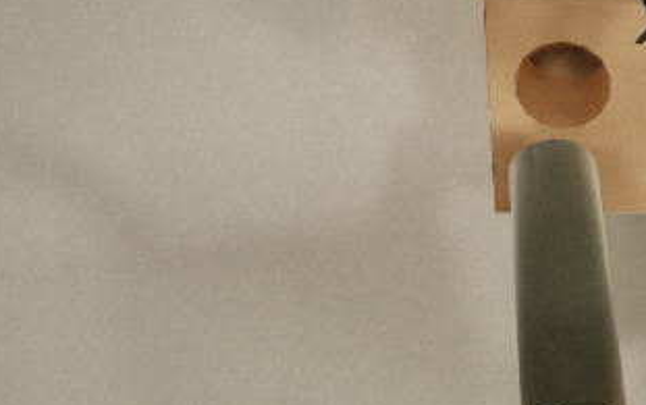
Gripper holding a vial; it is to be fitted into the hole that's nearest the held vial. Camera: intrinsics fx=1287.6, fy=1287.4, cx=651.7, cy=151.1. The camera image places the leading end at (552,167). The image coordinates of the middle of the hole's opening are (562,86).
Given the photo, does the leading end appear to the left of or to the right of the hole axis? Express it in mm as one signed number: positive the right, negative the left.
-0.3
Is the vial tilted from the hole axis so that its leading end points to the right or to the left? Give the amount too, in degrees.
8° left
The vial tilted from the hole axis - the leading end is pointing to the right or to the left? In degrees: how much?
8° left
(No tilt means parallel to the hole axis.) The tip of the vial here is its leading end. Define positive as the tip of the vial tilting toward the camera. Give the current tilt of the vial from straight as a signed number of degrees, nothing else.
14
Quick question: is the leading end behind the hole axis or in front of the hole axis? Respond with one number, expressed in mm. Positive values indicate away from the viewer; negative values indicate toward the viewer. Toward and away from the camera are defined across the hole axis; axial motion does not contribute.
-0.4
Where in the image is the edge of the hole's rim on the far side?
(558,128)
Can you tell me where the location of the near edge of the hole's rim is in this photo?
(567,41)
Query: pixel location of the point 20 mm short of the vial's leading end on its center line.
(560,257)
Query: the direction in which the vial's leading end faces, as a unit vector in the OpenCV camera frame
[-0.12, -0.67, 0.73]
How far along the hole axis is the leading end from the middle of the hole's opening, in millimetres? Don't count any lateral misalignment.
32.3 mm
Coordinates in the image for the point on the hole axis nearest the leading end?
(553,170)
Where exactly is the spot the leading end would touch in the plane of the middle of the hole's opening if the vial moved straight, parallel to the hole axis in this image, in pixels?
(561,83)
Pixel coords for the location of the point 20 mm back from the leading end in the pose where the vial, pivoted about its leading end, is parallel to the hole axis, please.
(545,232)
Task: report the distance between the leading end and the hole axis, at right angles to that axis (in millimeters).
0.5
